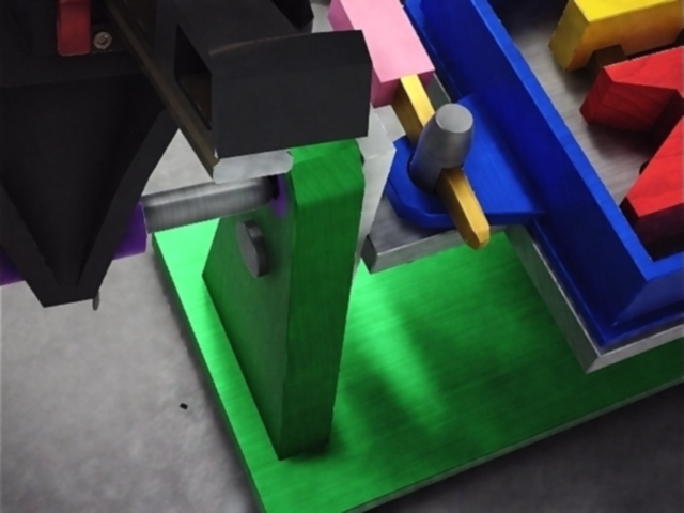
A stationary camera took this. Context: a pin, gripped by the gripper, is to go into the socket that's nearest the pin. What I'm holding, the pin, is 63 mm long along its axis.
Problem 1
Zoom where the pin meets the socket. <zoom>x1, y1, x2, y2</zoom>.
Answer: <zoom>110, 100, 300, 290</zoom>
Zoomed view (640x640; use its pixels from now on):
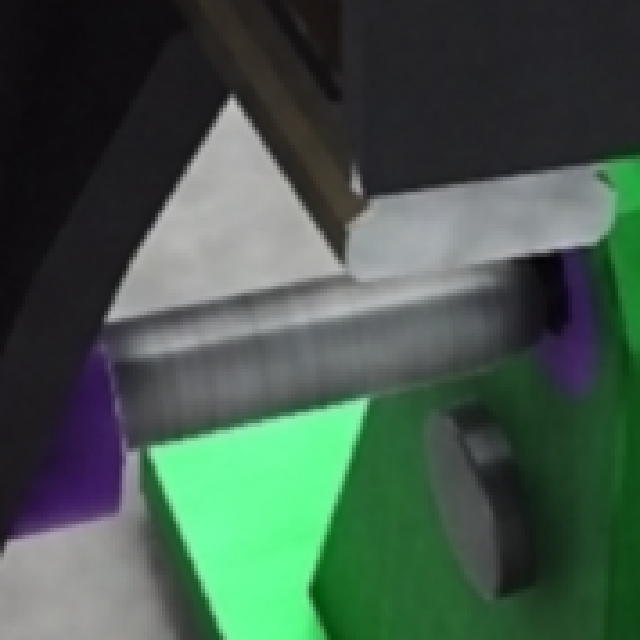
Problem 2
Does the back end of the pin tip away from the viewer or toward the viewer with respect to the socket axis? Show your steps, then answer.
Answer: Leading end at (530, 297)
20 mm back along its center line: (231, 362)
If it were straight, that would be at (233, 389)
The difference has a component of 4.2 px toward the viewer
At about 3.09 px/mm, that's 4.2 / 3.09 = 1.4 mm
Its back end leans asin(1.4 / 20) = 4° that way, so its leading end points away from the viewer
Answer: toward
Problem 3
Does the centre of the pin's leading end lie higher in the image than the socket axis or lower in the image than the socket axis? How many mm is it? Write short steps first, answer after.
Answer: Leading end at (530, 297), socket at (540, 259)
Gap along the axis ≈ 0.8 mm
Pushed straight in, it lands at (542, 293)
Its miss has a component of 33.2 px toward the bottom of the picture
Scale that way ≈ 15.87 px/mm
Offset = 33.2 / 15.87 = 2.1 mm
Answer: 2.1 mm lower
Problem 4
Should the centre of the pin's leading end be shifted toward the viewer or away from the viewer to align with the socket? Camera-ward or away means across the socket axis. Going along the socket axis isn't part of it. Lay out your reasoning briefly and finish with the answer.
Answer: Leading end at (530, 297), socket at (540, 259)
Gap along the axis ≈ 0.8 mm
Pushed straight in, it lands at (542, 293)
Its miss has a component of 8.3 px away from the viewer
Scale that way ≈ 4.36 px/mm
Offset = 8.3 / 4.36 = 1.9 mm
Answer: toward
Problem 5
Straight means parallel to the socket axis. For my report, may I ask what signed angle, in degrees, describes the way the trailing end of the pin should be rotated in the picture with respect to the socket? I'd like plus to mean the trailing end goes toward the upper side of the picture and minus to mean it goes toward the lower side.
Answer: -5°
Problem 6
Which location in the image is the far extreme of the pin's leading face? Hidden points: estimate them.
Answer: (513, 301)
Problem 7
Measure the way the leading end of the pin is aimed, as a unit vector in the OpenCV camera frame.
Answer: [0.89, -0.23, 0.39]
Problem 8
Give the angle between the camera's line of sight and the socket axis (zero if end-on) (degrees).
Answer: 74
